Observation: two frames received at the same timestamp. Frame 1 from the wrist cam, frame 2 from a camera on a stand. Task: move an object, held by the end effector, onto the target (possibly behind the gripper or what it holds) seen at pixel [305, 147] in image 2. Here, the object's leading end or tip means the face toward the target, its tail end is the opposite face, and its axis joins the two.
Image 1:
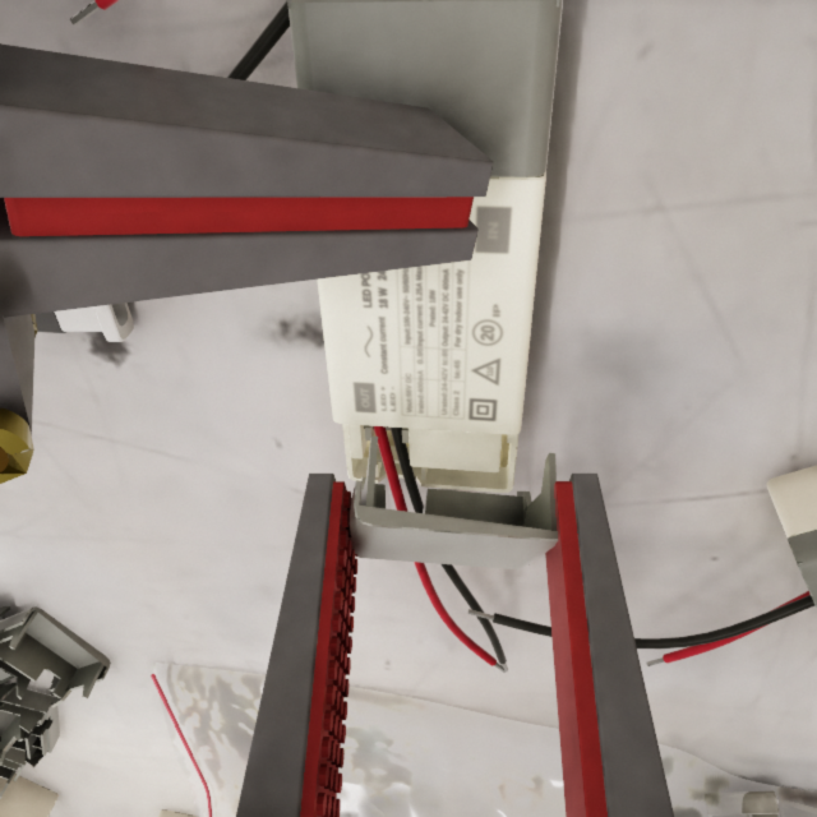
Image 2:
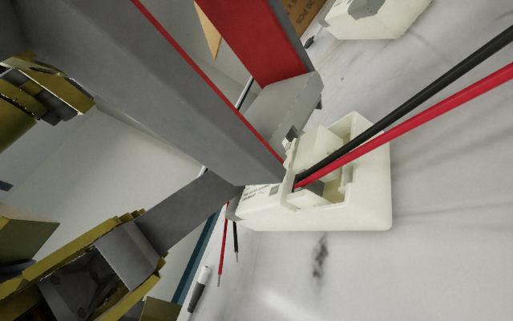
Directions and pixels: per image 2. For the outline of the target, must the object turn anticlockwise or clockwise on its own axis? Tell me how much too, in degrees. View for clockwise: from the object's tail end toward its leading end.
12 deg anticlockwise
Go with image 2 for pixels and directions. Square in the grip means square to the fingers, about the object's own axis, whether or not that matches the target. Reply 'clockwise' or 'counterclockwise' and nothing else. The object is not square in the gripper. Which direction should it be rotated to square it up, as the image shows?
counterclockwise
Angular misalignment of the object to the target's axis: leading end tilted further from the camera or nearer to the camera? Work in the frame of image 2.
Further
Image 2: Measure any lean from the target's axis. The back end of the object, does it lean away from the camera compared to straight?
No
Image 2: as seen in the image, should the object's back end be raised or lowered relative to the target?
it should be lowered.
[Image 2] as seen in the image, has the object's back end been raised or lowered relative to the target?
it's been raised.
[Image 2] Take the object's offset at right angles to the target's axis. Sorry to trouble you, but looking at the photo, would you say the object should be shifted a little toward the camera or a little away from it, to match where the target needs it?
toward
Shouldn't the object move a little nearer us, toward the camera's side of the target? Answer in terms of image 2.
Yes
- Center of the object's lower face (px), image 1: (453, 464)
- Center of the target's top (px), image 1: (454, 449)
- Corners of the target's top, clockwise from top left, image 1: (407, 422), (503, 429), (499, 474), (408, 467)
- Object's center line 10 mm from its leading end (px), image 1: (452, 512)
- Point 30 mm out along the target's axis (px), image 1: (441, 556)
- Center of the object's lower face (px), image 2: (284, 139)
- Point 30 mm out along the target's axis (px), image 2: (244, 109)
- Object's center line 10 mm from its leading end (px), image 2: (273, 122)
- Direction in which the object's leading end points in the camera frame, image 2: [0.55, 0.61, 0.57]
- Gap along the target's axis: 8.8 mm
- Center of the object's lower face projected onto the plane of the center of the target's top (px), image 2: (300, 149)
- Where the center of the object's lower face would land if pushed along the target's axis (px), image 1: (456, 437)
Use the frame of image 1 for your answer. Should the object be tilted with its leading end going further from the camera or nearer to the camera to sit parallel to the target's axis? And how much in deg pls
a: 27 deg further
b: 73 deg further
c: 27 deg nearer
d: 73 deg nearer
a
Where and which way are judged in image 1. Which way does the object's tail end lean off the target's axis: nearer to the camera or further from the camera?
Further
